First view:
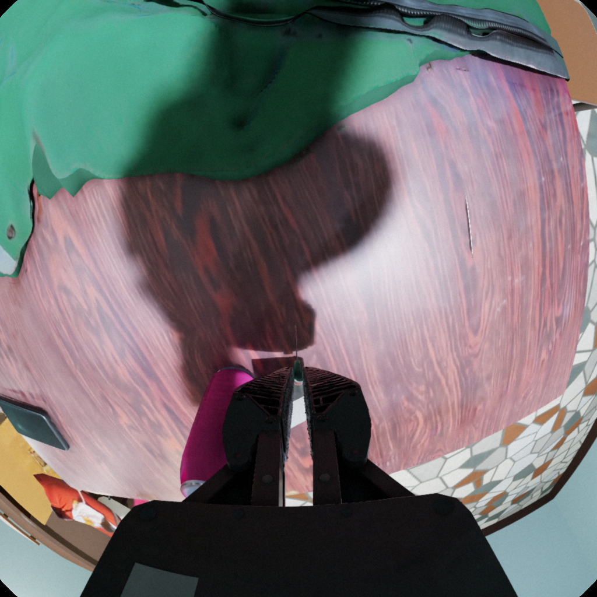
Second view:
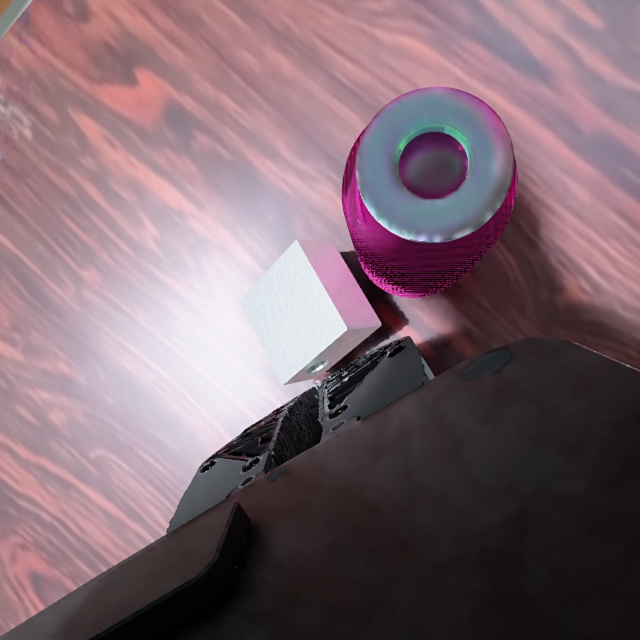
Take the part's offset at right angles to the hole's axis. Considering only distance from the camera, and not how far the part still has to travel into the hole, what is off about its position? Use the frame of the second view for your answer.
It is too far from the camera
